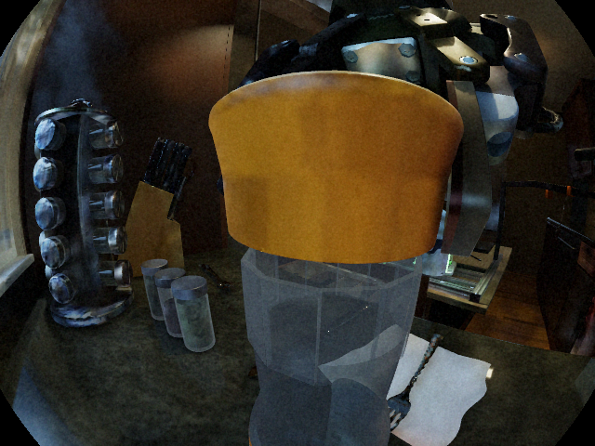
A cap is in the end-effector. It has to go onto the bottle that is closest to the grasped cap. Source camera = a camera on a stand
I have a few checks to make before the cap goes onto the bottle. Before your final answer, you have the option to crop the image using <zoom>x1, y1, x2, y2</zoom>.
<zoom>190, 40, 490, 340</zoom>
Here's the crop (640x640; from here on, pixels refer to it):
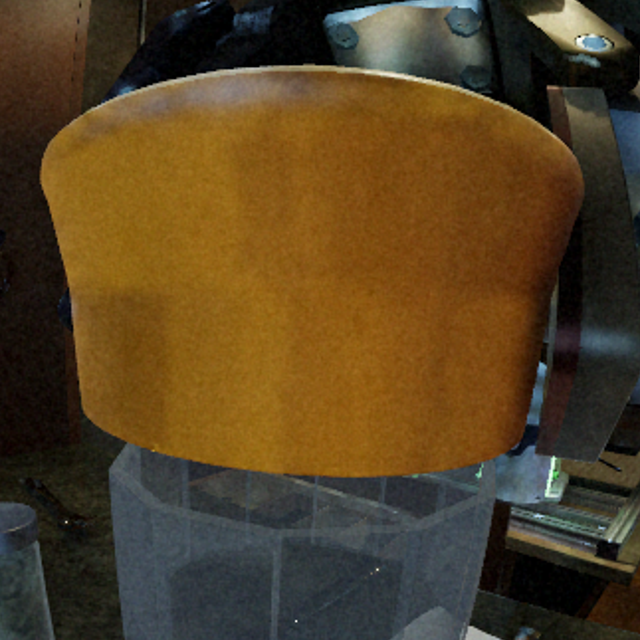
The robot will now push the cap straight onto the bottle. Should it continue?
No. Tilt the cap's tail end 2° farther from the camera, pivoting on its bottom. Then slide it straight on.
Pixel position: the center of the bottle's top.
(305, 454)
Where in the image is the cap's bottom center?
(303, 402)
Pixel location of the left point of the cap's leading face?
(99, 391)
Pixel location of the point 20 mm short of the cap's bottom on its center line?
(310, 208)
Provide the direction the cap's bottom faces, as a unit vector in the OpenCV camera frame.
[-0.02, 0.98, 0.20]
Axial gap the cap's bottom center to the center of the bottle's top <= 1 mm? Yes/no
no
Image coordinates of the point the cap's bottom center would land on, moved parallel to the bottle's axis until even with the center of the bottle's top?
(302, 453)
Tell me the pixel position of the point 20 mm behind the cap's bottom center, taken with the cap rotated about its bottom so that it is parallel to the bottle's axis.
(305, 210)
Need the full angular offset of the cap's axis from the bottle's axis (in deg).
3°
